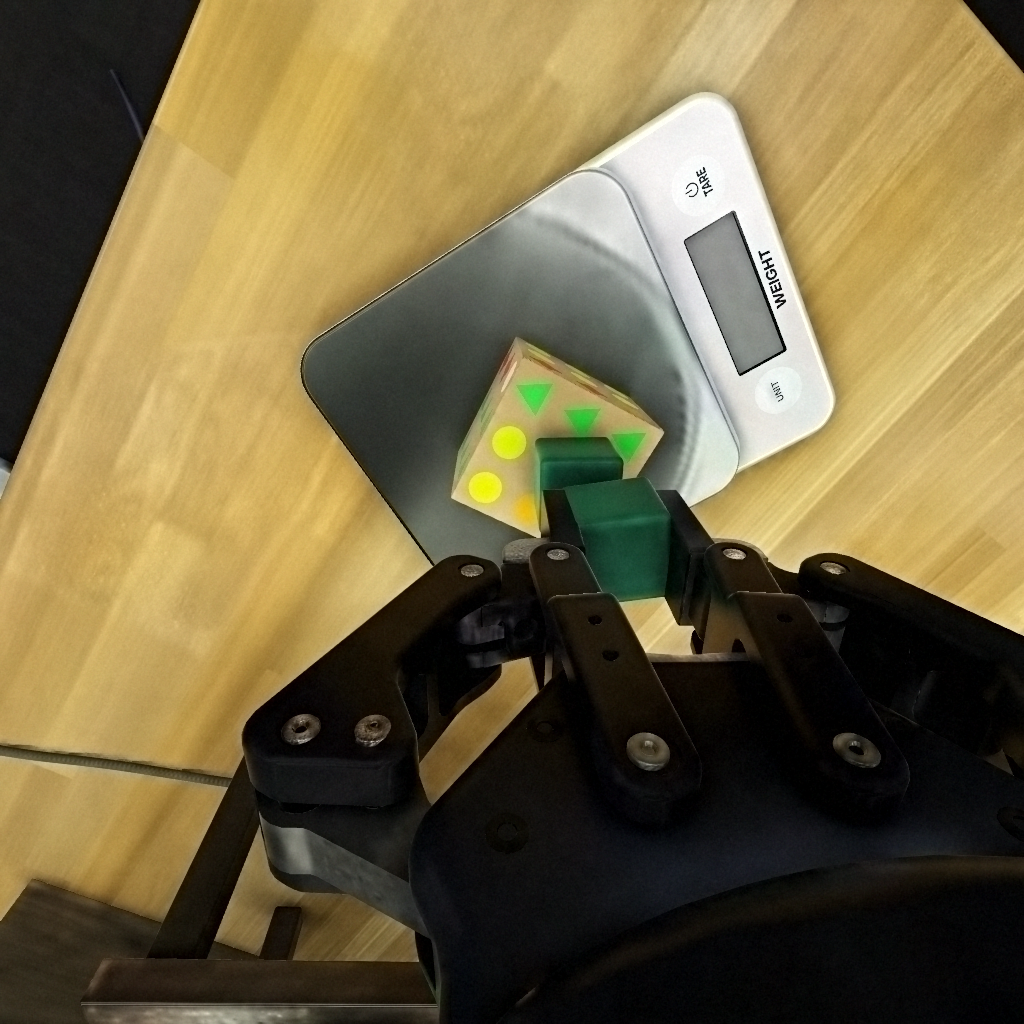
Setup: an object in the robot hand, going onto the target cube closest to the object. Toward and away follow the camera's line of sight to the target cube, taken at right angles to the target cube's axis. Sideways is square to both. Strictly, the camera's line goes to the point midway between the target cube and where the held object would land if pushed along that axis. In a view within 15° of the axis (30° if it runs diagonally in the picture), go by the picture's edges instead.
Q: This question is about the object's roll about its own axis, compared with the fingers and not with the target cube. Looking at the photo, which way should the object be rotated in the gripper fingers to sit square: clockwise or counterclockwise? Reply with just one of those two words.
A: clockwise
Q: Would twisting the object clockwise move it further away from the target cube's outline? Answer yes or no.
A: No
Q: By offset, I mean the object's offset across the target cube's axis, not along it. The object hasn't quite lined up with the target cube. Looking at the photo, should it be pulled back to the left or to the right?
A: It should be pulled back to the left.
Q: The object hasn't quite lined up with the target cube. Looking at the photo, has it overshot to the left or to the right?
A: It has overshot to the right.
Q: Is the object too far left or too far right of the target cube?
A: right
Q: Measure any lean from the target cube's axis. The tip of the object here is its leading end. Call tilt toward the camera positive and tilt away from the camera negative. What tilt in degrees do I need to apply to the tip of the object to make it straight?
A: -2°
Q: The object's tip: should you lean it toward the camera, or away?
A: away
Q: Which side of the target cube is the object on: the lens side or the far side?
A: the far side
